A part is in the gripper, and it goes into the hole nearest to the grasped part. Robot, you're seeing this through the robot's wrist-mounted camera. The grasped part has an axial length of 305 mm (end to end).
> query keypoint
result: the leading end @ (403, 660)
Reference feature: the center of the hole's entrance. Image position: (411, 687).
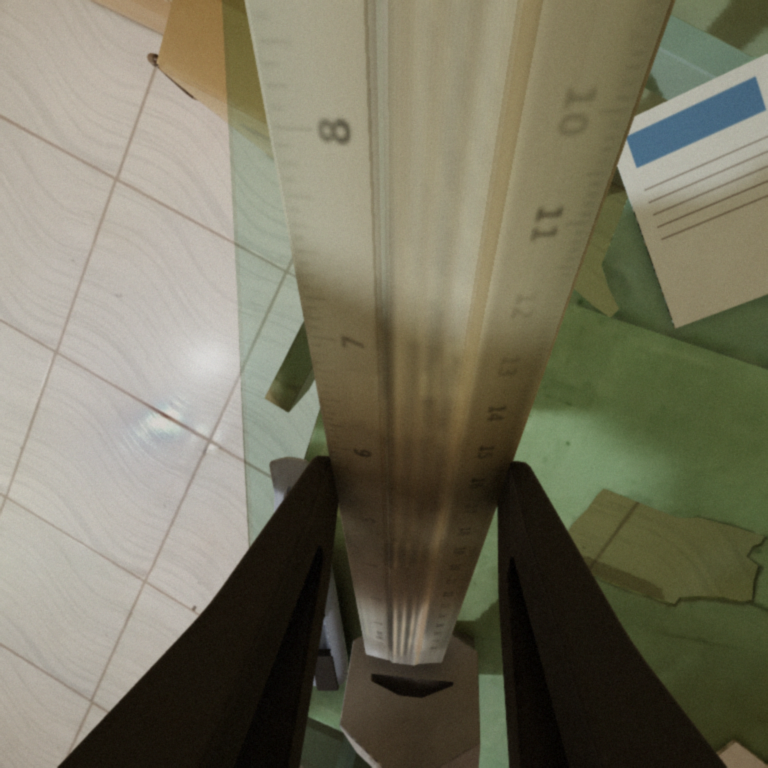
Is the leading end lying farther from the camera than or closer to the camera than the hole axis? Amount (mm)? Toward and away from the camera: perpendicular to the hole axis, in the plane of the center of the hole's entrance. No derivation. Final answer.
farther, 5.5 mm

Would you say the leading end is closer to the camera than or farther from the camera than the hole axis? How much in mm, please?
farther, 5.5 mm

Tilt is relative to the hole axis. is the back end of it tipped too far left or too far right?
right

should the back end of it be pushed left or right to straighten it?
left

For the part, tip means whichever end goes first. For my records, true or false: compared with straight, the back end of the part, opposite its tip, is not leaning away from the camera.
True

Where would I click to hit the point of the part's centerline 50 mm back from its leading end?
(406, 626)

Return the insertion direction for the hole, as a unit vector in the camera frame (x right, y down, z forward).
[0.12, 0.76, 0.64]

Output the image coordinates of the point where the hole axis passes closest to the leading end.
(407, 674)

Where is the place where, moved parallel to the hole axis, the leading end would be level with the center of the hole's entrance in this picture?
(406, 673)

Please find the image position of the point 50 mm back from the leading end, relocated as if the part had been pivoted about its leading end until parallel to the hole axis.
(390, 607)

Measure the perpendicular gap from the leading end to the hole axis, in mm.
5.5 mm
